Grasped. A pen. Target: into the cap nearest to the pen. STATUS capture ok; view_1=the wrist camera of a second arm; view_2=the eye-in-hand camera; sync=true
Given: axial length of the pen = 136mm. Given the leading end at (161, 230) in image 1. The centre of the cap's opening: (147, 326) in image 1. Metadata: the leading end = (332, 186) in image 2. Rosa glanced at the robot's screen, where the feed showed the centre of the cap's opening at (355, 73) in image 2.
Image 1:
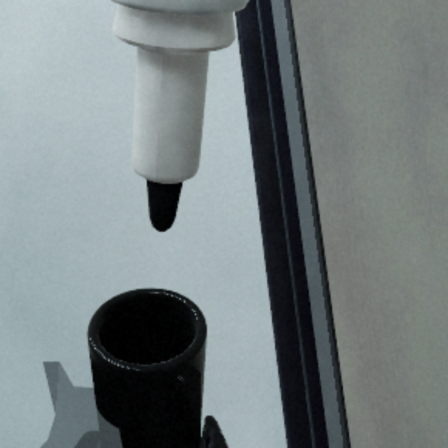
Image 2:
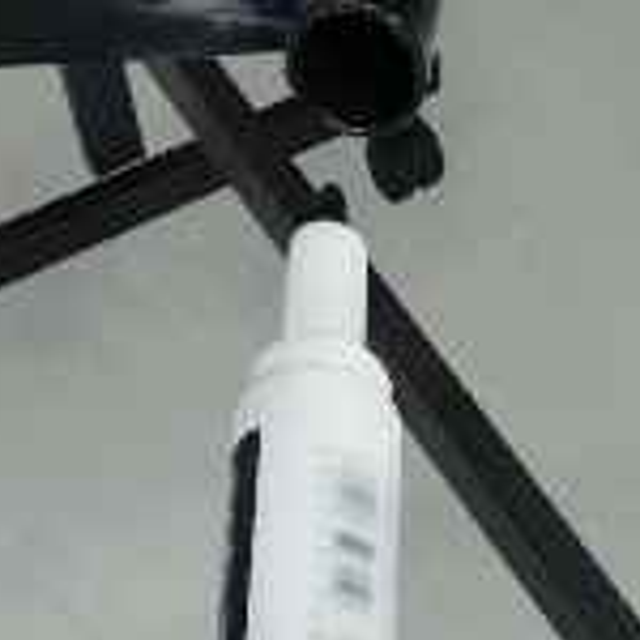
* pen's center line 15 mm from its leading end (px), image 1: (169, 104)
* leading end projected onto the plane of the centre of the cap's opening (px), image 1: (162, 322)
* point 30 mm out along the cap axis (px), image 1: (142, 103)
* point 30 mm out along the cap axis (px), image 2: (296, 294)
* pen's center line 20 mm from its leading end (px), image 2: (322, 358)
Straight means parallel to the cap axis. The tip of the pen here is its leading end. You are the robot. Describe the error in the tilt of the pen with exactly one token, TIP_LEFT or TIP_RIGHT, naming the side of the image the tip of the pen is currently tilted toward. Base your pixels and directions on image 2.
TIP_LEFT
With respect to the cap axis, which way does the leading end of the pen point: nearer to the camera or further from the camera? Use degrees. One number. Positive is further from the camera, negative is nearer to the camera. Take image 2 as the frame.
-3
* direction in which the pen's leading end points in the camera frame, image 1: [-0.08, 0.94, 0.32]
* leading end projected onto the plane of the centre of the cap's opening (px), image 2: (357, 91)
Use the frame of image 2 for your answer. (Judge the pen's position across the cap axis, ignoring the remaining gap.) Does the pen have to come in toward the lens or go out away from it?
in
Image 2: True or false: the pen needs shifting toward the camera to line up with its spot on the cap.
True
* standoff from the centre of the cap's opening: 1.36 cm
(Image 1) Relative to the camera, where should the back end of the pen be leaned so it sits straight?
Toward the camera
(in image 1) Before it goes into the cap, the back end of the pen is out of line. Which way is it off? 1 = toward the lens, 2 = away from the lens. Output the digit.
2
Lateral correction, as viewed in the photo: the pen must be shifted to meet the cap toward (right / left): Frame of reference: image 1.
Left
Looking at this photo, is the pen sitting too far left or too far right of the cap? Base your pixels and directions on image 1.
It's sitting too far right.
